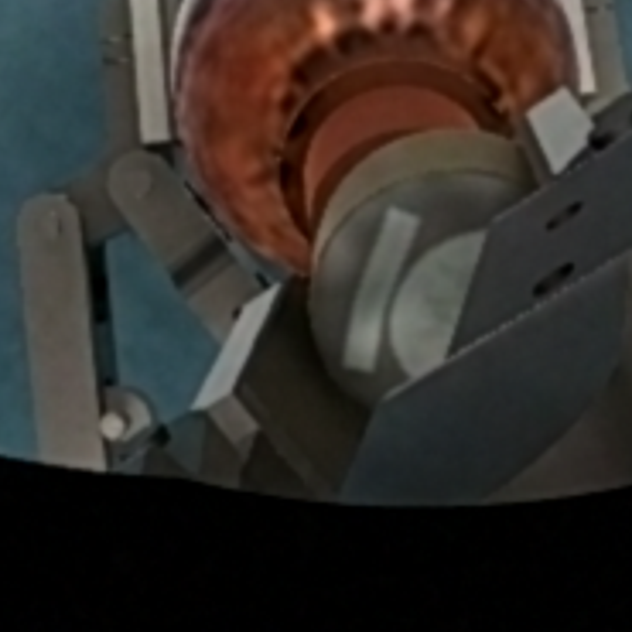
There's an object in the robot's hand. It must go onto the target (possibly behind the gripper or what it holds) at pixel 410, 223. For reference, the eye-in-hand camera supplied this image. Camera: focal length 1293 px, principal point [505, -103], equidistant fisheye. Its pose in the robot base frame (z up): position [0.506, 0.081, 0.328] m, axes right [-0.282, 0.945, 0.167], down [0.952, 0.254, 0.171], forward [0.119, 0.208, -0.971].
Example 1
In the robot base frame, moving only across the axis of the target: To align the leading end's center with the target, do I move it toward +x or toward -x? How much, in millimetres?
+x, 3 mm

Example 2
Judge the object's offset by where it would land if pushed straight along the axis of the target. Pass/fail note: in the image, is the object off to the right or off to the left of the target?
Off to the right

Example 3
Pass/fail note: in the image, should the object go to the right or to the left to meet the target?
To the left

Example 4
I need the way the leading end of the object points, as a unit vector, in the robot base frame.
[0.12, 0.15, -0.98]

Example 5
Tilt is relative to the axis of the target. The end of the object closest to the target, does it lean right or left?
It leans right.

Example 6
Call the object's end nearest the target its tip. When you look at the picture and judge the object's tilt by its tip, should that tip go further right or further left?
The tip should go further left.

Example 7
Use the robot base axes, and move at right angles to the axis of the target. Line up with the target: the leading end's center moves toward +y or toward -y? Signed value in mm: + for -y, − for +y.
3

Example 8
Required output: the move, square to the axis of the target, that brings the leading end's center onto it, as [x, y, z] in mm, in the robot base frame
[2.8, -2.7, 0.0]

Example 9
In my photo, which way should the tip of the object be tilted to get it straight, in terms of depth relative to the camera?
Toward the camera

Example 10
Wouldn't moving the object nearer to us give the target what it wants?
No

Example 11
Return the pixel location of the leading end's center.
[454, 262]

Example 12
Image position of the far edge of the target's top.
[435, 310]

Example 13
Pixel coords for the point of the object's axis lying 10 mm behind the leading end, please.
[455, 290]

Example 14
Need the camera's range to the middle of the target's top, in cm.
16.0 cm

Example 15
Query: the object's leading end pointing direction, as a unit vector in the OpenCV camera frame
[-0.05, -0.02, 1.00]

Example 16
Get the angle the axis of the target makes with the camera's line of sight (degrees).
25°

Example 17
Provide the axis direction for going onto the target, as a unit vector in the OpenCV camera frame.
[-0.17, -0.17, 0.97]

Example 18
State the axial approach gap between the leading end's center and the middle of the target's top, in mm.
15 mm

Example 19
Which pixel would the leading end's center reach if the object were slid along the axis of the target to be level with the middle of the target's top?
[438, 208]

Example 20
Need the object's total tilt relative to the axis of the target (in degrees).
11°

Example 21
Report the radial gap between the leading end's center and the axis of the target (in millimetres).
4 mm
